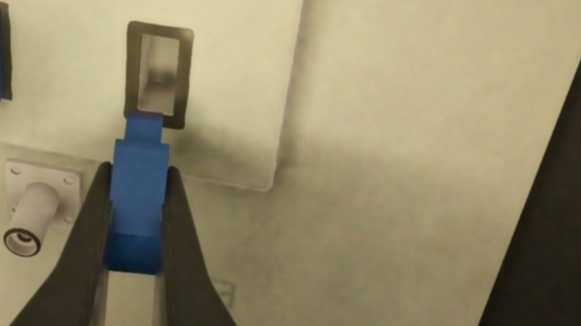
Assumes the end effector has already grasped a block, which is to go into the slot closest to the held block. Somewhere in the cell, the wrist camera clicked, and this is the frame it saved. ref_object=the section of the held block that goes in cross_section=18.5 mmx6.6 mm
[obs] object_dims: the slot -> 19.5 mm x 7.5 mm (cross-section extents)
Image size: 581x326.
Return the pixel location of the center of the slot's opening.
(157, 77)

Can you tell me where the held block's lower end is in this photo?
(141, 147)

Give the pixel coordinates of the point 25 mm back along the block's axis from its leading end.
(132, 250)

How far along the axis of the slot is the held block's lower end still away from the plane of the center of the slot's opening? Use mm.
9.5 mm

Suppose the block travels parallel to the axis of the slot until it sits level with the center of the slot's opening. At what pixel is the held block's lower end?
(152, 116)

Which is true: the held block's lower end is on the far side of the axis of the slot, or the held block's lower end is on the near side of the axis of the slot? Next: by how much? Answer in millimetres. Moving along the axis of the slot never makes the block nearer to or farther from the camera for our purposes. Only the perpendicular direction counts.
Far side, 9.7 mm

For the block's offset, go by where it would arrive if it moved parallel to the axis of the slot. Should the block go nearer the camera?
Yes

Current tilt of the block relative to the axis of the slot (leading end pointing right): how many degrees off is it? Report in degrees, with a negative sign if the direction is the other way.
-9
